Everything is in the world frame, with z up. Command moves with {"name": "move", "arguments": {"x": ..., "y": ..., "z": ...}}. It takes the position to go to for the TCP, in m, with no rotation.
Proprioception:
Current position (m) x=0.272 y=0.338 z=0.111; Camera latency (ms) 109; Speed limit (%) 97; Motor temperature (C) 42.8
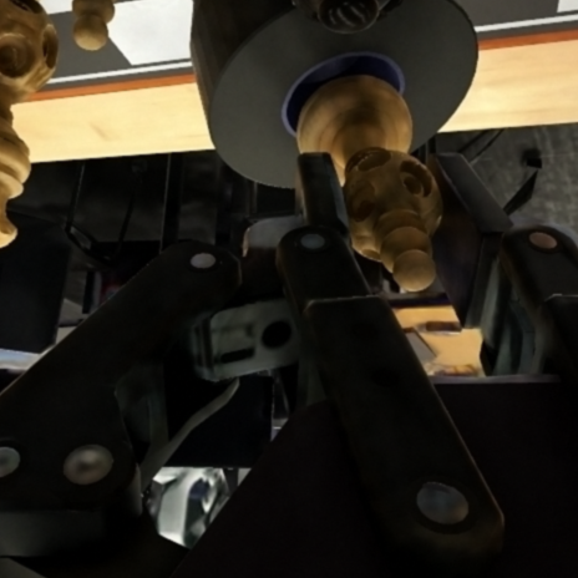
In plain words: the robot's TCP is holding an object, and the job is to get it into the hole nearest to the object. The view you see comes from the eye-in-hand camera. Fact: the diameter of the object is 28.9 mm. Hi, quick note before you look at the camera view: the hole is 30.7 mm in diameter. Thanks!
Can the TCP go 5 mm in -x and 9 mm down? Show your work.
Now at x=0.272 y=0.338 z=0.111
Move by x=-0.005 y=0.000 z=-0.009
x: 0.272 - 0.005 = 0.267
y: 0.338 + 0.000 = 0.338
z: 0.111 - 0.009 = 0.102
=> {"name": "move", "arguments": {"x": 0.267, "y": 0.338, "z": 0.102}}
